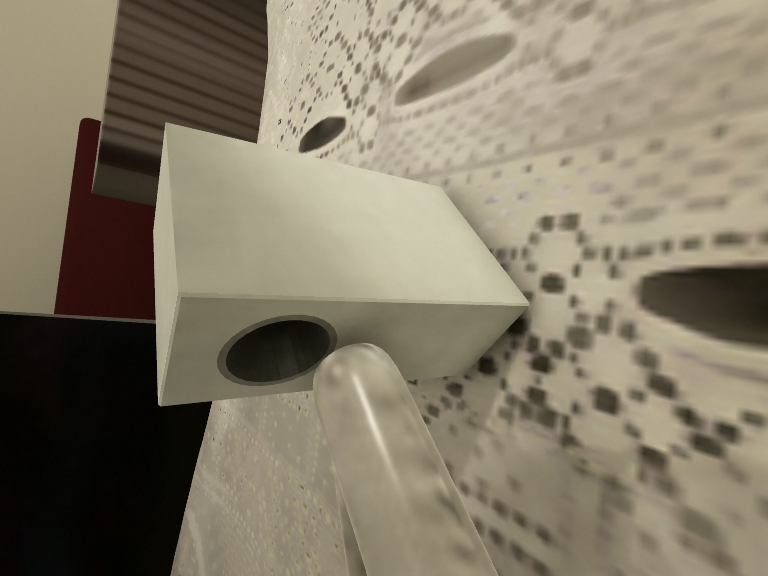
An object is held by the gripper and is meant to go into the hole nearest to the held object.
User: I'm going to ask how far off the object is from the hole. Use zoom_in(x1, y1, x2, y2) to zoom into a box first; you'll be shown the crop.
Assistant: zoom_in(160, 166, 570, 576)
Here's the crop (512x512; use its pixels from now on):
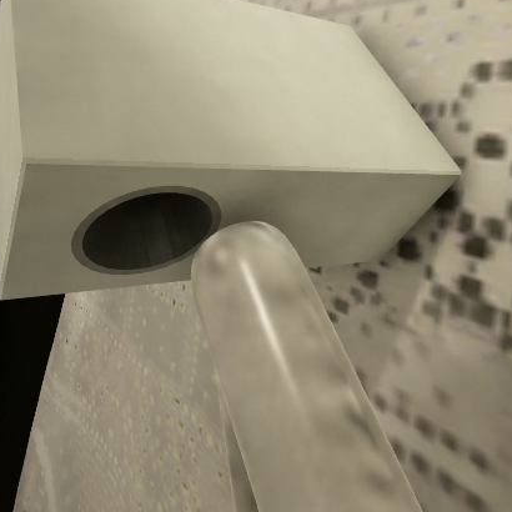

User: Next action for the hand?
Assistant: Shift the object 11 mm to the left and 4 mm toward the viewer. Then guide it straight in.
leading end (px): (233, 241)
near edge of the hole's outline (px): (134, 197)
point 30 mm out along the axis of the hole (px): (207, 462)
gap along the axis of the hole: 3 mm
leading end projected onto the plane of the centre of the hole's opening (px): (226, 223)
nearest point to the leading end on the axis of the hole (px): (155, 253)
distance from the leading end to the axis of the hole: 12 mm
